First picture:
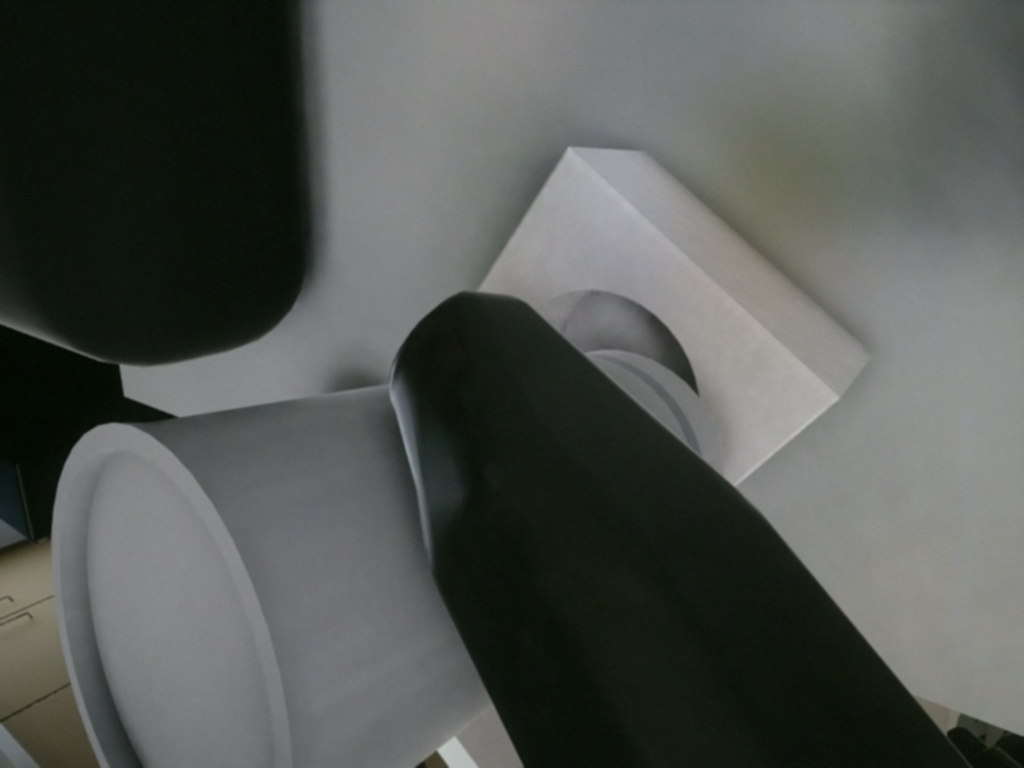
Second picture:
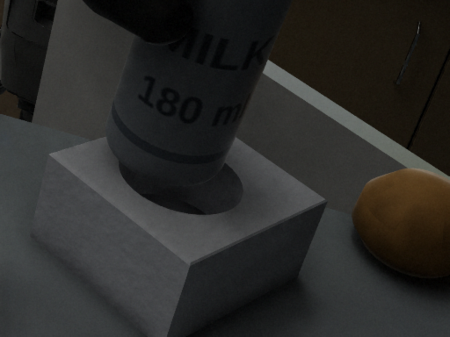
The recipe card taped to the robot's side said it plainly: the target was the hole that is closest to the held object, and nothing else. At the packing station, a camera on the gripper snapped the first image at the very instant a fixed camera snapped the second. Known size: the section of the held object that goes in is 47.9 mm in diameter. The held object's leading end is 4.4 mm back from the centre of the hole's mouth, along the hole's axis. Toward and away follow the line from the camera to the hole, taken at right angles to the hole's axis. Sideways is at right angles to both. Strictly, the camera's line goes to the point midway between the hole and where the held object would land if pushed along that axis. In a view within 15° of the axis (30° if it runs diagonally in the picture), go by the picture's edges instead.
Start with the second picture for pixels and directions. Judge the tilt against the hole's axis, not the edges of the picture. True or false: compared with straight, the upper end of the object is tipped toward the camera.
True

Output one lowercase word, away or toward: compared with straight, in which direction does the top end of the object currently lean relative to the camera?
toward

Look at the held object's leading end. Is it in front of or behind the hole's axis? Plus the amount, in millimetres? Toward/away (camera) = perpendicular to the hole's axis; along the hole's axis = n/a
11 mm behind

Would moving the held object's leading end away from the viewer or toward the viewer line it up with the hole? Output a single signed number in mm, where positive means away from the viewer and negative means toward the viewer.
-11

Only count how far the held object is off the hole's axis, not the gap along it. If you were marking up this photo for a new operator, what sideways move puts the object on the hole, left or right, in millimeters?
Right, 10 mm

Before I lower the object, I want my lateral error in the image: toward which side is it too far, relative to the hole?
The left.

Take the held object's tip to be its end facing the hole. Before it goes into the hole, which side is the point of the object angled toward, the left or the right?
It's angled toward the left.

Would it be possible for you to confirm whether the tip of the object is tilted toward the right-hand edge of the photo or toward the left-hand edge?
It is tilted toward the left-hand edge.
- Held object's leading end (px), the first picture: (620, 459)
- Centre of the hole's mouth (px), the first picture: (594, 398)
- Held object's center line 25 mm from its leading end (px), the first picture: (556, 486)
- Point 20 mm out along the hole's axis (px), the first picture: (546, 423)
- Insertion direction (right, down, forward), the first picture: [0.57, -0.24, 0.78]
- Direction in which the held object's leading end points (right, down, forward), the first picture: [0.61, -0.12, 0.79]
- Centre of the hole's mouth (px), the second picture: (181, 176)
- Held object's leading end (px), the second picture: (164, 145)
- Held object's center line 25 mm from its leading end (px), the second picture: (183, 95)
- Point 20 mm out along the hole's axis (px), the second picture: (195, 131)
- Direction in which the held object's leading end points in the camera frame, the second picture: [-0.31, 0.74, 0.60]
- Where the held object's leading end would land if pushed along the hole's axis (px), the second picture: (161, 155)
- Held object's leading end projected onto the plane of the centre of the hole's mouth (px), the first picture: (629, 452)
